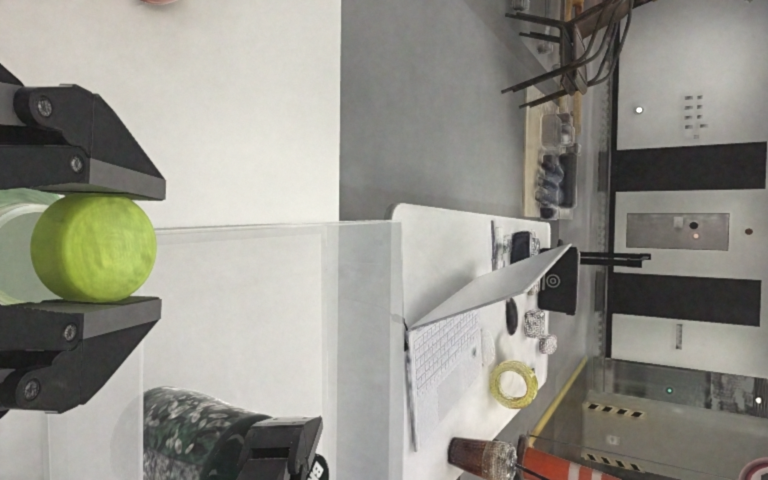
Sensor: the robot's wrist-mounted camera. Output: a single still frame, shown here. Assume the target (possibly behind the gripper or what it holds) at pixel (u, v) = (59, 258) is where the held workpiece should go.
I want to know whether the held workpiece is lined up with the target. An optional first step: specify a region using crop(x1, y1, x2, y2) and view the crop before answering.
crop(0, 140, 230, 370)
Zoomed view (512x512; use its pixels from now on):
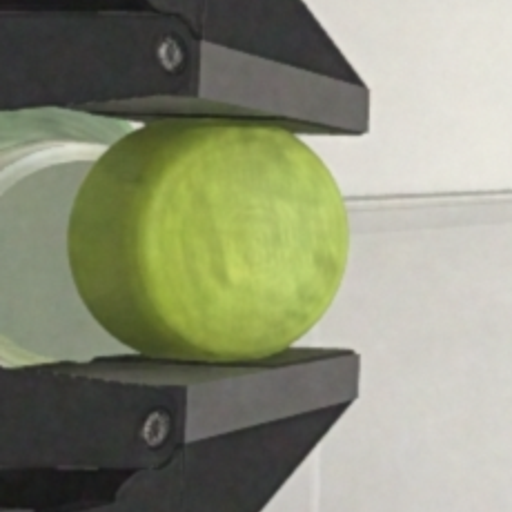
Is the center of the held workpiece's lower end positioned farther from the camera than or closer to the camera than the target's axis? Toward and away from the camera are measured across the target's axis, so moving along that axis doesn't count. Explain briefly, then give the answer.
Leading end at [193, 239], target at [131, 264]
Gap along the axis ≈ 4.0 mm
Pushed straight on, it lands at [175, 238]
Its miss has a component of 40.2 px farther from the camera
Scale that way ≈ 8.16 px/mm
Offset = 40.2 / 8.16 = 4.9 mm
Final answer: Farther
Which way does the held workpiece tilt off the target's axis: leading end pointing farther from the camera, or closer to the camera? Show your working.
If it were straight, the held workpiece would be seen about 30° from end-on
It's seen about 35° from end-on
Its rear end leans 35 - 30 = 5° farther from the camera, so its leading end points closer to the camera
Final answer: Closer
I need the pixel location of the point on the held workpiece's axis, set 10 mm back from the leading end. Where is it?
[247, 239]
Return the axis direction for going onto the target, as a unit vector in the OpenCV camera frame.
[-0.87, -0.03, 0.49]
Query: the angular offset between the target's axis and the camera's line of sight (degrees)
28 degrees
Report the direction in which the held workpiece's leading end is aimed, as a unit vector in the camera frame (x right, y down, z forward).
[-0.91, 0.00, 0.41]
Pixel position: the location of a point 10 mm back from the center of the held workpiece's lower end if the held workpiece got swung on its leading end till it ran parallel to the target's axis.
[240, 241]
